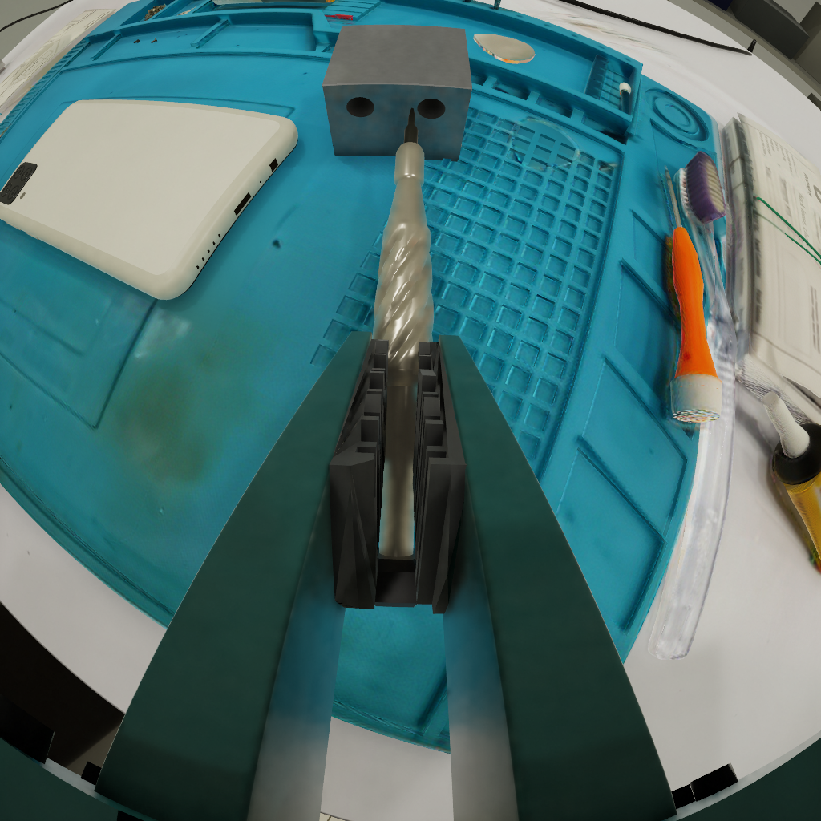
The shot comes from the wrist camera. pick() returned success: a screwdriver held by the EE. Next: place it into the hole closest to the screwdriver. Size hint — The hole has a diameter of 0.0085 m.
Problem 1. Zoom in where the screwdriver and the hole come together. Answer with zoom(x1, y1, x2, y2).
zoom(360, 50, 490, 180)
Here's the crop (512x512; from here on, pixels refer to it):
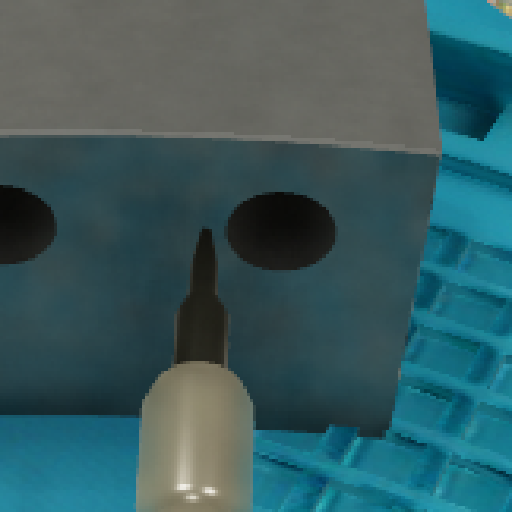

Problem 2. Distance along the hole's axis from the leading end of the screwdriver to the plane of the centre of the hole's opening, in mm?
3.0 mm

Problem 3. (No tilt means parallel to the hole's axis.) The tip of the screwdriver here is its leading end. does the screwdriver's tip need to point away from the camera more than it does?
yes

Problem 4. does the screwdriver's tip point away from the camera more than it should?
no

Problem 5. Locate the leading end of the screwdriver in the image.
(206, 231)

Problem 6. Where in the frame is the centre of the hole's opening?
(281, 232)

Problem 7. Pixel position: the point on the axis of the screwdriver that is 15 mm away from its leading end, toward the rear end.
(200, 362)

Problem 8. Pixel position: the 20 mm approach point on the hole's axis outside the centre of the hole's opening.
(279, 396)

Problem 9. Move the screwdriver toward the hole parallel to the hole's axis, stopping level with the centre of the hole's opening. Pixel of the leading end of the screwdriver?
(207, 209)

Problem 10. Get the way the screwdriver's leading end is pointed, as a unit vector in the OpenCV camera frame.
[0.03, -0.99, 0.11]

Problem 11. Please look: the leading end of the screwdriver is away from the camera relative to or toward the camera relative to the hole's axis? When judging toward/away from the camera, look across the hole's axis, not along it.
toward

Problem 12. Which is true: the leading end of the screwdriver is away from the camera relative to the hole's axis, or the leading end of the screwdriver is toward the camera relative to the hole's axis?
toward

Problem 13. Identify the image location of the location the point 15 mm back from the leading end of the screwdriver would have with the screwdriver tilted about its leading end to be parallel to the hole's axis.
(199, 354)

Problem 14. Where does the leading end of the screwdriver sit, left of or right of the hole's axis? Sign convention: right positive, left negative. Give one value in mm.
-5.6

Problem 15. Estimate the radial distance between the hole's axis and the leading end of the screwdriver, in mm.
6.0
